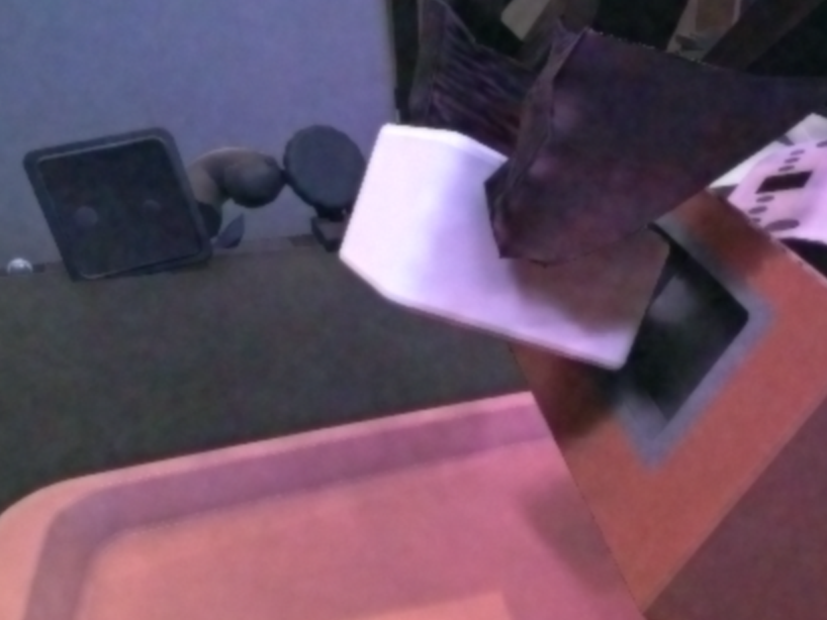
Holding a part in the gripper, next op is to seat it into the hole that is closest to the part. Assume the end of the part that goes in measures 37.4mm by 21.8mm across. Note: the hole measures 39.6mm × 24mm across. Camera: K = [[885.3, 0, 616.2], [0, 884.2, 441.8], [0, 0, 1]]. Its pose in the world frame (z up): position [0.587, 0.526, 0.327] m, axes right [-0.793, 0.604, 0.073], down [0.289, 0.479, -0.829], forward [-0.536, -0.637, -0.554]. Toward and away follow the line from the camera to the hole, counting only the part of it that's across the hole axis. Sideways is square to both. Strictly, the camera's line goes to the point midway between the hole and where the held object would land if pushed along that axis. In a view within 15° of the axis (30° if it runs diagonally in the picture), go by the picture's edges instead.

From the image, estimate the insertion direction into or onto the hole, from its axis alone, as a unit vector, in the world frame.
[-0.79, 0.26, -0.55]
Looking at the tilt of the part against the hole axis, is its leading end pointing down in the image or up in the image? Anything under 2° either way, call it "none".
up
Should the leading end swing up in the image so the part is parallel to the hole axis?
no
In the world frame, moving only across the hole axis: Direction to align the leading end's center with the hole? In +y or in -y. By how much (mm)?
9.3 mm +y
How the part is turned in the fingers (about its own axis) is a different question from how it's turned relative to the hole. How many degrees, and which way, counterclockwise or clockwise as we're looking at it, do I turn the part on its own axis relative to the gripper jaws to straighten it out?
6 degrees clockwise
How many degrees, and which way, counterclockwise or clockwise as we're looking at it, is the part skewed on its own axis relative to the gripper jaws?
6 degrees counterclockwise
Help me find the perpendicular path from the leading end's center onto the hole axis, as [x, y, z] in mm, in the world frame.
[2.2, 9.3, 1.3]
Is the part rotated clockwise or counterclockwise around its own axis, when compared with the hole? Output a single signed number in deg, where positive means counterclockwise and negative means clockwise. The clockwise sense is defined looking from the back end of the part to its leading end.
15
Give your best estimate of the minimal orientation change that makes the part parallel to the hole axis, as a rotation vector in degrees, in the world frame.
[-2, -8, -1]
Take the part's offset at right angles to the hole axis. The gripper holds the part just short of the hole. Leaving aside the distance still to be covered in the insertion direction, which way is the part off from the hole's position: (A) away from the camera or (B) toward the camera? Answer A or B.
A
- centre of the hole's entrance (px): (652, 322)
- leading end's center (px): (600, 288)
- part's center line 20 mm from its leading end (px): (494, 246)
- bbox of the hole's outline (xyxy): [574, 217, 752, 445]
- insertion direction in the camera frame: [0.75, 0.36, 0.56]
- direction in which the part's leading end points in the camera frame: [0.82, 0.24, 0.53]
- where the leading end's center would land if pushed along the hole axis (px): (627, 304)
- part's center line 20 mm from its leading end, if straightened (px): (502, 229)
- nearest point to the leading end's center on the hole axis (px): (624, 305)
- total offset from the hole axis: 9.6 mm
